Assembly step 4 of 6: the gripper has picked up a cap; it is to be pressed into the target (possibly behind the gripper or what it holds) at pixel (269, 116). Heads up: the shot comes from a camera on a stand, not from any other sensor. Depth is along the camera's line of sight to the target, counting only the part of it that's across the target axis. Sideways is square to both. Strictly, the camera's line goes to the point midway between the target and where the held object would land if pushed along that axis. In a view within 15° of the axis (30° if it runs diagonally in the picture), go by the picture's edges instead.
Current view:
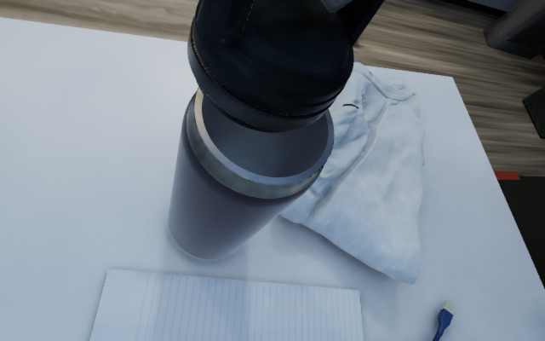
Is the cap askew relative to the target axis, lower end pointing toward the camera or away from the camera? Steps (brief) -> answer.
If it were straight, the cap would be seen about 44° from end-on
It's seen about 46° from end-on
Its upper end leans 46 - 44 = 2° away from the camera, so its lower end points toward the camera
Final answer: toward

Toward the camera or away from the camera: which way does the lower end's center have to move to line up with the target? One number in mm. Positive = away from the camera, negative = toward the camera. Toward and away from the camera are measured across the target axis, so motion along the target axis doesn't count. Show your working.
Lower end at (259, 76), target at (269, 116)
Gap along the axis ≈ 7.1 mm
Pushed straight in, it lands at (255, 84)
Its miss has a component of 22.0 px away from the camera
Scale that way ≈ 1.44 px/mm
Offset = 22.0 / 1.44 = 15.3 mm
Final answer: -15.3

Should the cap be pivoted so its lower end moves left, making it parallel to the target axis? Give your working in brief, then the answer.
Lower end at (259, 76)
30 mm back along its center line: (281, 32)
If it were straight, that would be at (278, 32)
The difference has a component of 2.8 px right
At about 2.25 px/mm, that's 2.8 / 2.25 = 1.2 mm
Its upper end leans asin(1.2 / 30) = 2° that way, so its lower end points left
Final answer: no
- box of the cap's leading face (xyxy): [192, 26, 317, 132]
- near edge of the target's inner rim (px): (244, 169)
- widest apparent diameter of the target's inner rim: 134 px
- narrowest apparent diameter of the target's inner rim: 106 px
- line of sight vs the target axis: 38°
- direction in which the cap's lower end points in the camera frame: [-0.37, 0.42, 0.83]
